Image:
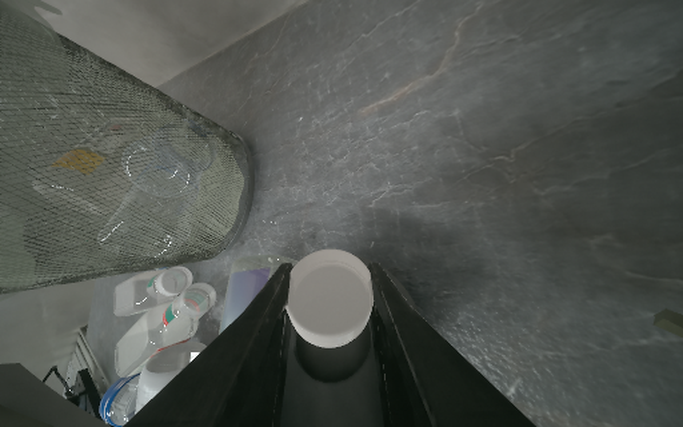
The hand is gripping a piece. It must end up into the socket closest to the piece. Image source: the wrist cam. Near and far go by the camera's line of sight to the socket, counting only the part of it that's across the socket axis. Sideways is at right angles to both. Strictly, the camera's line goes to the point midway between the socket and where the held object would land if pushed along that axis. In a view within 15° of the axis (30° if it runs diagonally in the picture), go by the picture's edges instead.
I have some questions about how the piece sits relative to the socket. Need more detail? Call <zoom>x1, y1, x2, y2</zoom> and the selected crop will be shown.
<zoom>230, 197, 460, 427</zoom>
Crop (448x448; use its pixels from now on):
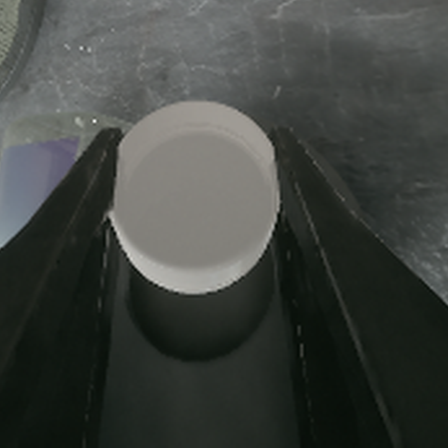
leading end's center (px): (196, 200)
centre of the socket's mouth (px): (198, 261)
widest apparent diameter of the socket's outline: 177 px
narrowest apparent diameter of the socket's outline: 153 px
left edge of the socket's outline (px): (123, 295)
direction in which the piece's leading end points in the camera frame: [-0.01, 0.69, 0.73]
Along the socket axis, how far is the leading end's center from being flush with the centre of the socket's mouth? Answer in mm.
Can't tell exactly at this size: probably 15 to 29 mm. A closer look would help.
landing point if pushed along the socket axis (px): (205, 231)
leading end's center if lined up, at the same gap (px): (188, 233)
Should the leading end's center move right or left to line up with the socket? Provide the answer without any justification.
left
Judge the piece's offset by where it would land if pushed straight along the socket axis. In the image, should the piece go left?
Yes
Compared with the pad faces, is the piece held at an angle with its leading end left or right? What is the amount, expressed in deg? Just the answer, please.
1.0 deg left
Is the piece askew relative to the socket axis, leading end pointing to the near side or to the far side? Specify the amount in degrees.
2.0 deg to the far side
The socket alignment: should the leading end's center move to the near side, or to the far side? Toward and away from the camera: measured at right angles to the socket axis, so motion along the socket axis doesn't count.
near side
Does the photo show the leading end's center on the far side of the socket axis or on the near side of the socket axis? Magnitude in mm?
6.7 mm to the far side
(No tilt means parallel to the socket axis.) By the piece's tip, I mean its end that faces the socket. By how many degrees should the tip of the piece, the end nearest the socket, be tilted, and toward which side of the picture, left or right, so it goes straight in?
4.4° to the right
